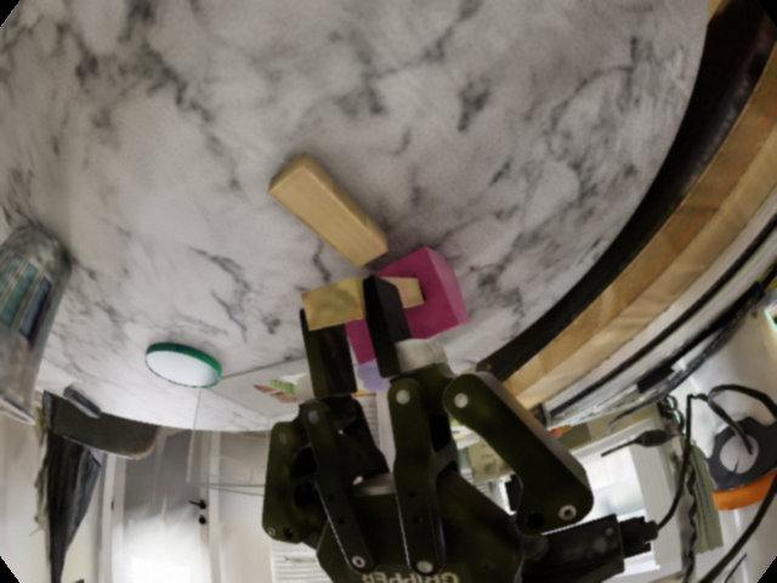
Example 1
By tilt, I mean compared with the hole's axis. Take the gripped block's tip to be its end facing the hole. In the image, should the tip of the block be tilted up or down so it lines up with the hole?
down
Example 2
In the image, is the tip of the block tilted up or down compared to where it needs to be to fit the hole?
up
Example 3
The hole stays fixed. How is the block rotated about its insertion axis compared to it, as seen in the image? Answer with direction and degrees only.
clockwise 10 degrees
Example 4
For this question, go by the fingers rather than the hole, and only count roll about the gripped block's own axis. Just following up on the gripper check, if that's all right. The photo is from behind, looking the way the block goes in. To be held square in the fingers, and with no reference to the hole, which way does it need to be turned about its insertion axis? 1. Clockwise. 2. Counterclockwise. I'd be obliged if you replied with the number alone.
2
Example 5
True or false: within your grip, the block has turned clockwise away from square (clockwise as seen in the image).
True
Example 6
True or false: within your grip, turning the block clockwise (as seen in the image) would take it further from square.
True
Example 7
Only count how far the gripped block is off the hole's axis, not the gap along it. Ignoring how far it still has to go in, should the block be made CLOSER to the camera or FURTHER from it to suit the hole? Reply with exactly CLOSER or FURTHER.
FURTHER
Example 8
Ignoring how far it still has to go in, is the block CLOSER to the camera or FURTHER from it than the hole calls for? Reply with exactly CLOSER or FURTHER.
CLOSER
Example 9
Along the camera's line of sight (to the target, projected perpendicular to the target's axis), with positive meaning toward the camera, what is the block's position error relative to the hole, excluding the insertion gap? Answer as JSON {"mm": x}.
{"mm": 1.6}
